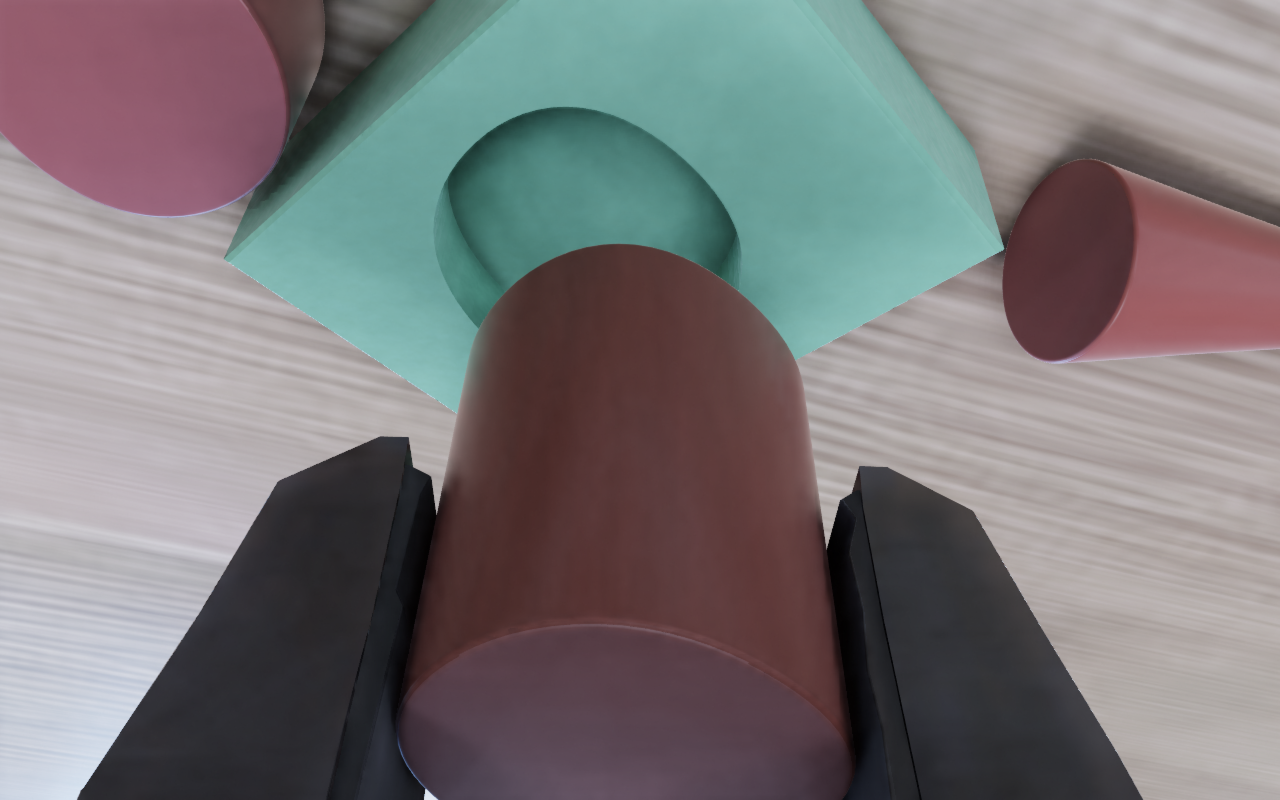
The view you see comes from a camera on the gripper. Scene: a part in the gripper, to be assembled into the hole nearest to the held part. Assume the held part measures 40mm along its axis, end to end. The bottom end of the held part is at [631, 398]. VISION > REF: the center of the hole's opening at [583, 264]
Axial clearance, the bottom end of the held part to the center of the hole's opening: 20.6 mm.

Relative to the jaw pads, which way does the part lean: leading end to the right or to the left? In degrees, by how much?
1.8 deg right
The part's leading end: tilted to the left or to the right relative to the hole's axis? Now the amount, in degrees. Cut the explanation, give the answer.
0.4 deg right
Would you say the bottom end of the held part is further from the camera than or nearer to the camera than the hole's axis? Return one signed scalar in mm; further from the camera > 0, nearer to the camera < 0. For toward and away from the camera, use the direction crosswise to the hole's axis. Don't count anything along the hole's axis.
-1
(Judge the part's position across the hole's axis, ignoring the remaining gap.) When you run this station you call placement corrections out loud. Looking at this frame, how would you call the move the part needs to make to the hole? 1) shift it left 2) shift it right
1
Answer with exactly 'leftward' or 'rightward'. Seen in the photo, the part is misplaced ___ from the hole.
rightward
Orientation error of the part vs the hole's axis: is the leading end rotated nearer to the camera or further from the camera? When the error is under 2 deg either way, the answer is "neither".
further
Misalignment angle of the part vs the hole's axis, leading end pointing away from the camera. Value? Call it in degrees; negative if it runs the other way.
3.3
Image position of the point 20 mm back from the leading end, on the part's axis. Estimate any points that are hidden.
[622, 558]
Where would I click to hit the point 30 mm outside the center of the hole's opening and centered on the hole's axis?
[562, 470]
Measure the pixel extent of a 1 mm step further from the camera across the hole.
6.5
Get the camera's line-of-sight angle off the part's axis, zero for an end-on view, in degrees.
45.4
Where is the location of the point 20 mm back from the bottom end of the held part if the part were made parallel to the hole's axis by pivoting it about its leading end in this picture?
[623, 565]
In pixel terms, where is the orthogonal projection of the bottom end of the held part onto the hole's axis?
[569, 397]
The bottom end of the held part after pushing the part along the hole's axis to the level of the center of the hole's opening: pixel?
[639, 265]
